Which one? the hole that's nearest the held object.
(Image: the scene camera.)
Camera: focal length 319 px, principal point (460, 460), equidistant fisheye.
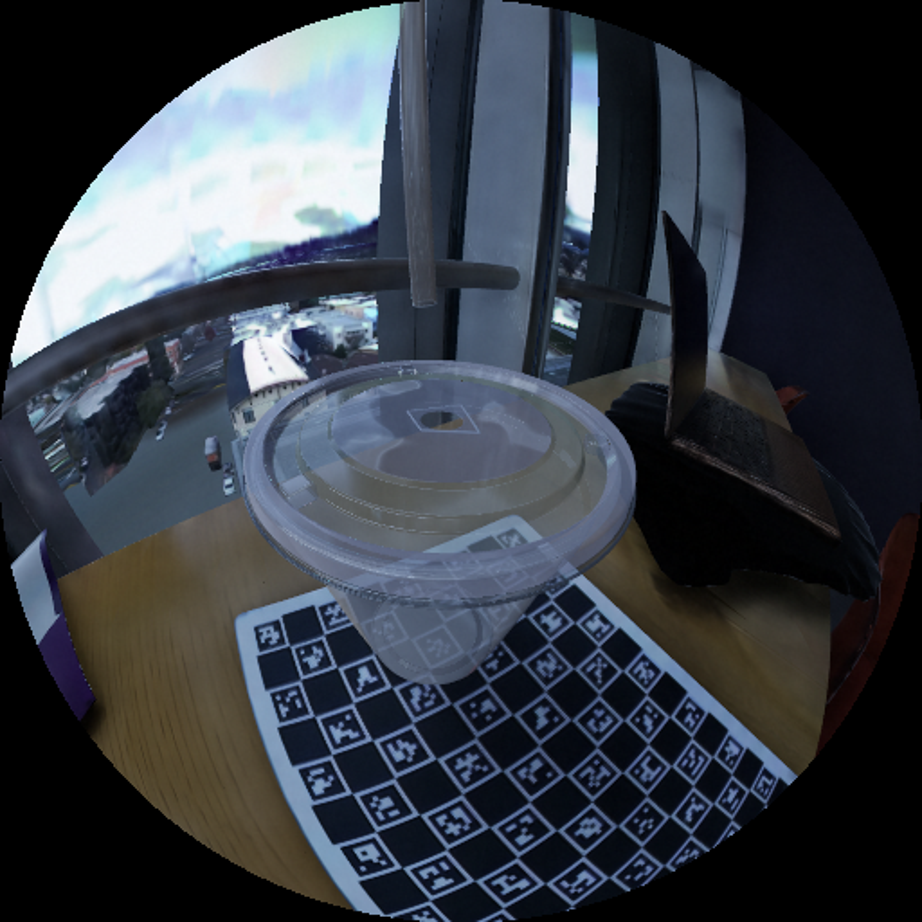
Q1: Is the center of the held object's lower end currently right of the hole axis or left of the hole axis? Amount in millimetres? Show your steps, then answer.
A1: Lower end at (424, 304), hole at (447, 417)
Gap along the axis ≈ 28.0 mm
Pushed straight in, it lands at (423, 407)
Its miss has a component of 24.9 px left
Scale that way ≈ 3.78 px/mm
Offset = 24.9 / 3.78 = 6.6 mm
Answer: Left, 6.6 mm
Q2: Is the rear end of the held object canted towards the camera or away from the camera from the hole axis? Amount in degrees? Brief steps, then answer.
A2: If it were straight, the held object would be seen about 84° from end-on
It's seen about 76° from end-on
Its rear end leans 84 - 76 = 8° towards the camera, so its lower end points away from the camera
Answer: Towards, 8°
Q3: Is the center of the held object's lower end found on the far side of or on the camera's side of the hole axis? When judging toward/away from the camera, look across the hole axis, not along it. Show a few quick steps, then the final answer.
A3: Lower end at (424, 304), hole at (447, 417)
Gap along the axis ≈ 28.0 mm
Pushed straight in, it lands at (423, 407)
Its miss has a component of 9.1 px away from the camera
Scale that way ≈ 1.62 px/mm
Offset = 9.1 / 1.62 = 5.6 mm
Answer: Far side
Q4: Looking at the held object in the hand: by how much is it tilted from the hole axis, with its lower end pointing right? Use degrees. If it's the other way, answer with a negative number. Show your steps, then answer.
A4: Lower end at (424, 304)
30 mm back along its center line: (417, 182)
If it were straight, that would be at (430, 185)
The difference has a component of 11.9 px left
At about 4.52 px/mm, that's 11.9 / 4.52 = 2.6 mm
Its rear end leans asin(2.6 / 30) = 5° that way, so its lower end points right
Answer: 5
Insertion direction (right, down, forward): [-0.06, 0.83, 0.56]
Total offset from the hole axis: 8.6 mm
